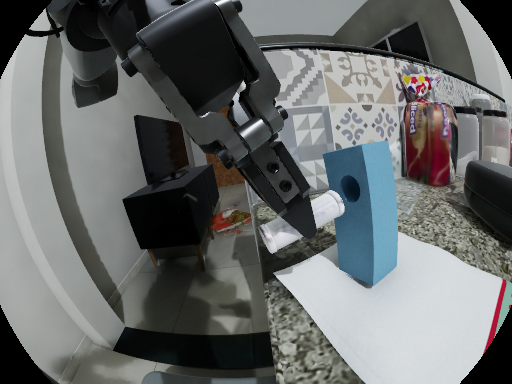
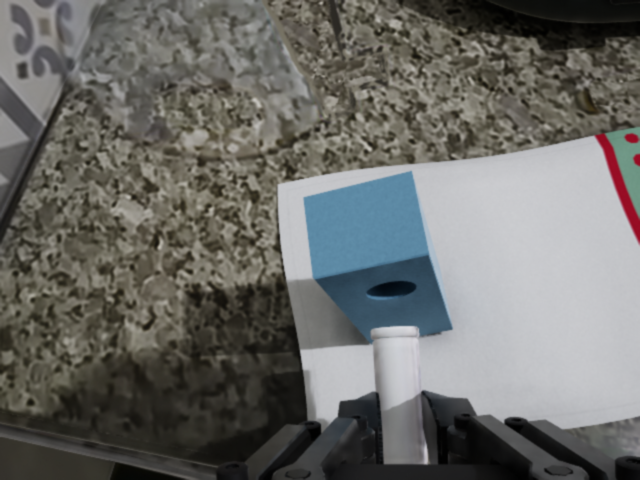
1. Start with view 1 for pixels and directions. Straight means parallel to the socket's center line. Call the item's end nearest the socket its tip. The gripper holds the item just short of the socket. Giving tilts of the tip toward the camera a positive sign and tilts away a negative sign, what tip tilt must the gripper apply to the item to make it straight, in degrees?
-10°

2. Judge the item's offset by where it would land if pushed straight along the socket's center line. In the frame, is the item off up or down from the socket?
down

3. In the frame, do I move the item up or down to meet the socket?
up

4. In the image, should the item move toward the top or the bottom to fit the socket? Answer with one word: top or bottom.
top

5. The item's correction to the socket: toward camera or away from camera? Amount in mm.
Toward camera, 3.5 mm.

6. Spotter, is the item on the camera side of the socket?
No

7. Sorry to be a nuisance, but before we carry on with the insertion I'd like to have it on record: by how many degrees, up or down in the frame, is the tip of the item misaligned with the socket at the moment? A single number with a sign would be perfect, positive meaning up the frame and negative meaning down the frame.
+8°

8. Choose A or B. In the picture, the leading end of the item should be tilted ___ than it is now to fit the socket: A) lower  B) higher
A
